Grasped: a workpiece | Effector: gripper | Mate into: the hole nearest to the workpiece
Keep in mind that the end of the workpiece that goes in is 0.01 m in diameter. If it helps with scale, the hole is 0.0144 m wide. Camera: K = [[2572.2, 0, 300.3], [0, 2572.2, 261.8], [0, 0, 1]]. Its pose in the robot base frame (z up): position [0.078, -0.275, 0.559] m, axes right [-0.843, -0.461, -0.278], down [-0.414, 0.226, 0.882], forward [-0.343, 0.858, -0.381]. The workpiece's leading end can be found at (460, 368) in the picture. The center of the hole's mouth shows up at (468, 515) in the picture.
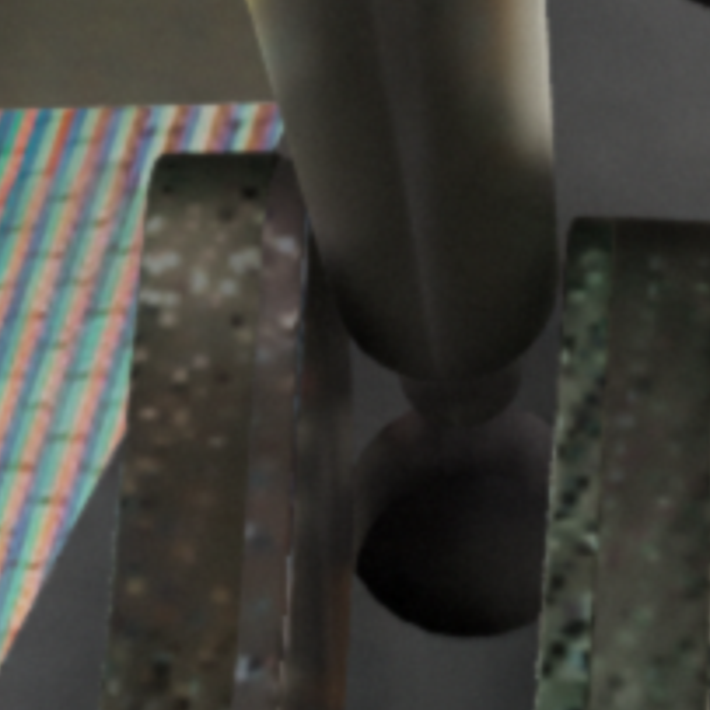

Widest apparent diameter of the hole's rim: 256 px
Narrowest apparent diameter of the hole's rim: 239 px
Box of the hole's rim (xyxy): [340, 397, 596, 638]
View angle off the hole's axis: 19.0 degrees
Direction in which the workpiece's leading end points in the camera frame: [0.11, 0.36, 0.93]
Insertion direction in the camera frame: [0.07, 0.42, 0.91]
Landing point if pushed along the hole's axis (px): (467, 517)
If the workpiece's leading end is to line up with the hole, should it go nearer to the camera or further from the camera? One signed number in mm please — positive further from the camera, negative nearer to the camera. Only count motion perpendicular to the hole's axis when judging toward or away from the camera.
+0.1
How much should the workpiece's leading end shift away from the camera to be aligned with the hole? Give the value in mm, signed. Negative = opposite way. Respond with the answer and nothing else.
+0.1
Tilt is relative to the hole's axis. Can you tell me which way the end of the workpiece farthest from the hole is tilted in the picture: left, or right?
Left
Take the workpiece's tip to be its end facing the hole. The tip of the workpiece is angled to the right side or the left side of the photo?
It is angled to the right side.
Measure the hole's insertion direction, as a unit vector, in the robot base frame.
[-0.55, 0.84, 0.00]
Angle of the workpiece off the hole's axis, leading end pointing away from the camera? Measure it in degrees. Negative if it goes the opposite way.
+3.2
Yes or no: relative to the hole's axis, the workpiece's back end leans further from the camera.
No
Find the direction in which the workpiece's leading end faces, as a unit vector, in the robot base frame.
[-0.56, 0.83, -0.06]
